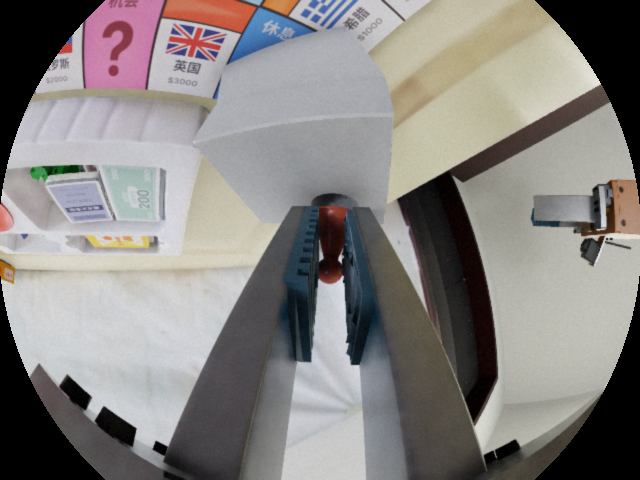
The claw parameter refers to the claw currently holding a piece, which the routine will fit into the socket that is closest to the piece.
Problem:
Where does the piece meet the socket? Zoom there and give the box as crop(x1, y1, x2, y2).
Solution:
crop(260, 150, 420, 310)
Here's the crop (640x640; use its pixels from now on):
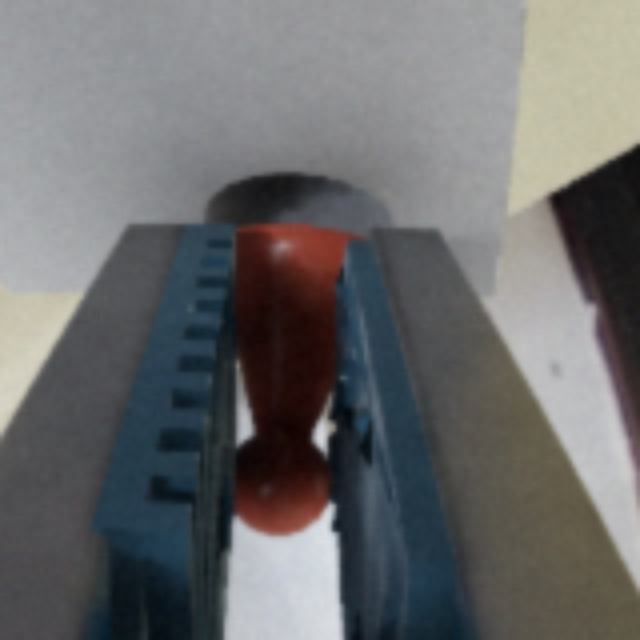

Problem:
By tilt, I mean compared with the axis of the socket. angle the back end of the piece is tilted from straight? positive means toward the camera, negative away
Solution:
-13°

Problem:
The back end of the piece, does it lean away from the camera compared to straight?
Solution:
Yes

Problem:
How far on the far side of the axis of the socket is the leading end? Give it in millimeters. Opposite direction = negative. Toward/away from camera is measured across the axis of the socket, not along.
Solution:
-2.0

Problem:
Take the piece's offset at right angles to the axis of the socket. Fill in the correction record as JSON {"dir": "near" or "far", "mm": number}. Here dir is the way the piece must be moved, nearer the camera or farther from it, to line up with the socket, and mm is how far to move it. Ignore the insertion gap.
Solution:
{"dir": "far", "mm": 2.0}

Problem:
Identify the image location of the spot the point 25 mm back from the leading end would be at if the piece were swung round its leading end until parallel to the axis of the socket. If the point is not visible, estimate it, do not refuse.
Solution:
[275, 515]

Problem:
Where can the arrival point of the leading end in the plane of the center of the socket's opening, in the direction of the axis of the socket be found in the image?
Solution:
[302, 217]

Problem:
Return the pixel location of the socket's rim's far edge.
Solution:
[295, 273]

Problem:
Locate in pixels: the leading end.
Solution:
[299, 250]

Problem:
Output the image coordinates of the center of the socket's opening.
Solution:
[299, 227]

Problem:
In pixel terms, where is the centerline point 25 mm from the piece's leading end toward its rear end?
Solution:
[275, 521]

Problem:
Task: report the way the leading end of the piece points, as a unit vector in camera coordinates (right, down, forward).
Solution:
[0.10, -0.98, 0.15]
